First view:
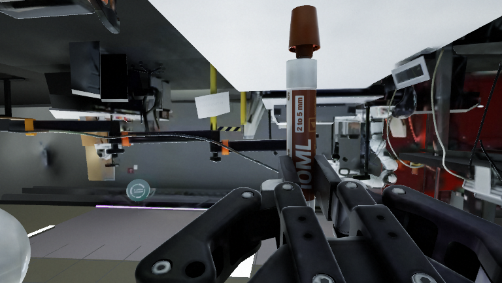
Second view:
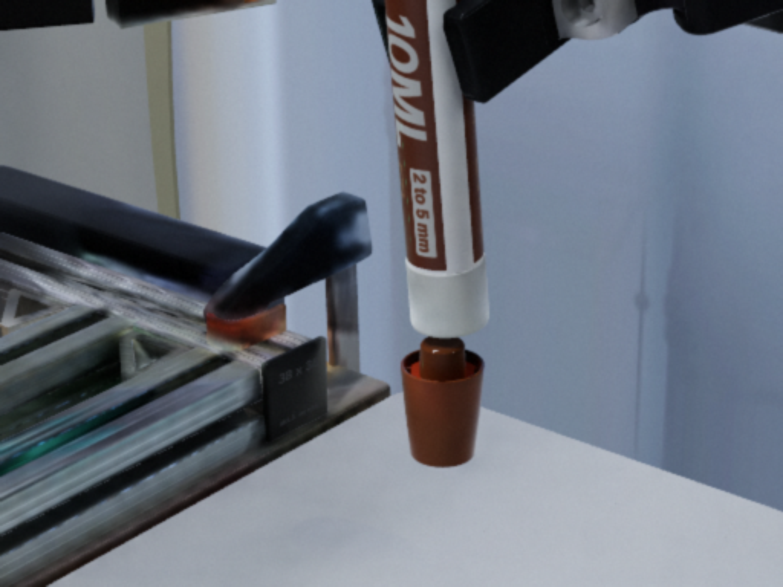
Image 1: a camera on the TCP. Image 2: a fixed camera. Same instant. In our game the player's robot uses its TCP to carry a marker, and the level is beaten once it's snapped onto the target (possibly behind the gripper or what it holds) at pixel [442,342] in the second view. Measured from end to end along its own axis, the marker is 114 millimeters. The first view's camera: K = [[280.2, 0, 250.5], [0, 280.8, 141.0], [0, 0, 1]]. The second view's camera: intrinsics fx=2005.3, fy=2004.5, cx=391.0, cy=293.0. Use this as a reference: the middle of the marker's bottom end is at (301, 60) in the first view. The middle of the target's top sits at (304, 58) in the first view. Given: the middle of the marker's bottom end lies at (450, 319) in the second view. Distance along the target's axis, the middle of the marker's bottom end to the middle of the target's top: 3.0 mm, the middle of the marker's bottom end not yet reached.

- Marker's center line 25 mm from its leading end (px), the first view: (301, 104)
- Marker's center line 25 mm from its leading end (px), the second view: (442, 220)
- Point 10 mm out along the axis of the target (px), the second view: (442, 301)
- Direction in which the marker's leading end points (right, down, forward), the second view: [0.08, 0.88, 0.46]
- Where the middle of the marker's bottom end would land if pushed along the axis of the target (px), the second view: (450, 331)
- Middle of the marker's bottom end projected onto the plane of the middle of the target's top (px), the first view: (301, 55)

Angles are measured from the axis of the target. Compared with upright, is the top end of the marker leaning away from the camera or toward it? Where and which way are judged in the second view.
toward

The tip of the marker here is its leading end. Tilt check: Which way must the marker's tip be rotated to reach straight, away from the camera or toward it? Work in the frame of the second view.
The tip must be rotated 4.0° toward the camera.

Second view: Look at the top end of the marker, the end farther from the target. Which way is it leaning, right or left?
Left

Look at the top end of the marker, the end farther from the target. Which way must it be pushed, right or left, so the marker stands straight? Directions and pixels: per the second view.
Right

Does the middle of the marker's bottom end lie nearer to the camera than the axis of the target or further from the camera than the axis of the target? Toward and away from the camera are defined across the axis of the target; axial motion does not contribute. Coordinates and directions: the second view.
Further

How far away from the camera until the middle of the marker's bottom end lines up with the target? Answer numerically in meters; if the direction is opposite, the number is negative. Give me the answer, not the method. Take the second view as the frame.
-0.0057

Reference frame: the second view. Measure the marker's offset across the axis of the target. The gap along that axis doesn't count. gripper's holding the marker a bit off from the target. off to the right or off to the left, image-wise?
to the right

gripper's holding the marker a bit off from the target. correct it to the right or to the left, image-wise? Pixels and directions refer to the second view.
to the left

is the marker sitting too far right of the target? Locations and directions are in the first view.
no

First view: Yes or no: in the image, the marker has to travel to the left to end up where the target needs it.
No
